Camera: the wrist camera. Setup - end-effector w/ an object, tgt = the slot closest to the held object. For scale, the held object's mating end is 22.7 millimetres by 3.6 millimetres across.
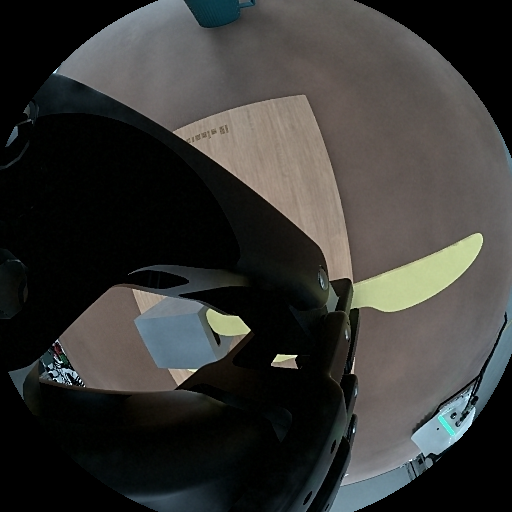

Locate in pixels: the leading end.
(209, 322)

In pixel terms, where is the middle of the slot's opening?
(213, 329)

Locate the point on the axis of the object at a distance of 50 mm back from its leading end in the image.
(278, 311)

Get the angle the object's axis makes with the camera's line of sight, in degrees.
48°

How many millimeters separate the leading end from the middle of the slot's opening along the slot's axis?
2 mm

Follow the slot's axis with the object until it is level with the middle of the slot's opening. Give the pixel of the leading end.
(207, 322)

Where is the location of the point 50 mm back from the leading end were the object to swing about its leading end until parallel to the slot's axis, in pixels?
(283, 310)

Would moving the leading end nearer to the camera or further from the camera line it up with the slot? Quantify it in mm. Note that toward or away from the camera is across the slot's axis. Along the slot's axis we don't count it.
Further, 8 mm

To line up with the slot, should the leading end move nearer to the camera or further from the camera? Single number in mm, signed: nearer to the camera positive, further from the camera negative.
-8

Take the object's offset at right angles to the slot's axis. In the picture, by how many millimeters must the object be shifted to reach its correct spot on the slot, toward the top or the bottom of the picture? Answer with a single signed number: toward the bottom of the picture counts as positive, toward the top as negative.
+5 mm

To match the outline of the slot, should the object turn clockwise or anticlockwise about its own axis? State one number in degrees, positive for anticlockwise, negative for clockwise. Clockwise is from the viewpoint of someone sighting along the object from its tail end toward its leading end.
-1

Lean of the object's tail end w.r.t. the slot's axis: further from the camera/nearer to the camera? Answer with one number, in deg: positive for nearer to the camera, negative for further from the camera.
+16

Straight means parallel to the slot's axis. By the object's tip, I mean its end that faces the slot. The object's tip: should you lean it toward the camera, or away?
toward

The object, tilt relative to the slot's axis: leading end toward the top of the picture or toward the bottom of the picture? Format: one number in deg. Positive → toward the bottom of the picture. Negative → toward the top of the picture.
-1

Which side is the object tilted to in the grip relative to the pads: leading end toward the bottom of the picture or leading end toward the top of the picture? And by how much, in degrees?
0°
